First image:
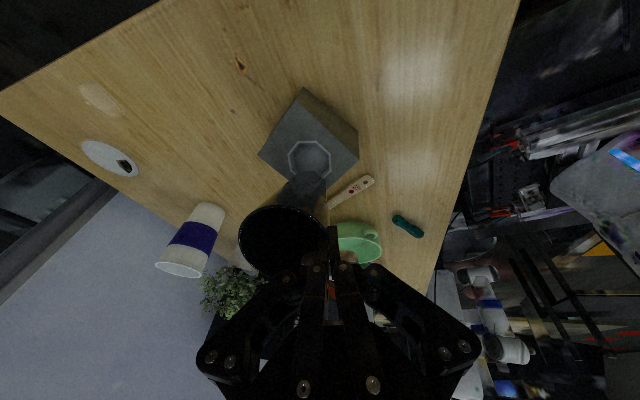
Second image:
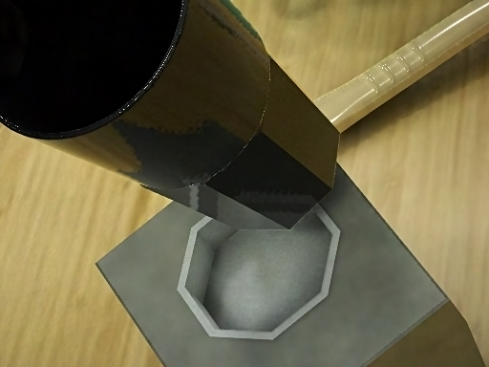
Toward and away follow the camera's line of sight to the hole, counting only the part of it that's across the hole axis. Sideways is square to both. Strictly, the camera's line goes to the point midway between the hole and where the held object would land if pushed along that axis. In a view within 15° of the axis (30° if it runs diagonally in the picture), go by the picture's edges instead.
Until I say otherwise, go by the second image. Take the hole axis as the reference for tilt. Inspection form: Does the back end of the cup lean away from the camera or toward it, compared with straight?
The back end leans 3° toward the camera.

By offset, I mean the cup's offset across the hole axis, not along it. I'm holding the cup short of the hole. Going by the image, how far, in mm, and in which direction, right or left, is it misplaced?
27.2 mm, right

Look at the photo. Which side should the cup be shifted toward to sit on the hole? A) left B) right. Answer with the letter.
A

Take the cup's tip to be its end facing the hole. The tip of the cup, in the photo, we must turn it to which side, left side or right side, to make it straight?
left

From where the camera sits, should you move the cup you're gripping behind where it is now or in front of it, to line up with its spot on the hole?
In front

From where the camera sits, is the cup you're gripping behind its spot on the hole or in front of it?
Behind
